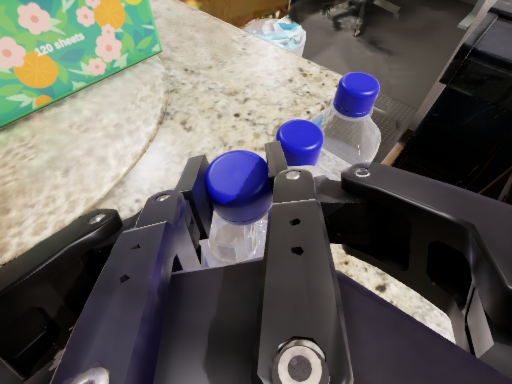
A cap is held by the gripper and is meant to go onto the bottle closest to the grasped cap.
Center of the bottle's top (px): (230, 225)
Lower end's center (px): (242, 197)
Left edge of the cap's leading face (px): (212, 202)
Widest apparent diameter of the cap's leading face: 61 px
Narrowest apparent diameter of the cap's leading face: 52 px
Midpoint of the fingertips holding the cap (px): (238, 170)
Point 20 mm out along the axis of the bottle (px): (227, 203)
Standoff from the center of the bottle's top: 7.1 mm
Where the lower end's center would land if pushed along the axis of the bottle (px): (243, 205)

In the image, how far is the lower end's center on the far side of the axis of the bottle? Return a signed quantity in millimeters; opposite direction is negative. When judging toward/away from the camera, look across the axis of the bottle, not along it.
10.3

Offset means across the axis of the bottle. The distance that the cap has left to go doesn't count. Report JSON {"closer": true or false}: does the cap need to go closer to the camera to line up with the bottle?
{"closer": true}

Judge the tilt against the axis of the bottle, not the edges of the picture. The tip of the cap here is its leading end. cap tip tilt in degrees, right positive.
7

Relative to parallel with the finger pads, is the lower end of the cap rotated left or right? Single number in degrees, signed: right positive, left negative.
-1

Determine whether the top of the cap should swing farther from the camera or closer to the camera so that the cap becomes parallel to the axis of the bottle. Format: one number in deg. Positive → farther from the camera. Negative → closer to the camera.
2
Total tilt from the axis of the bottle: 7°
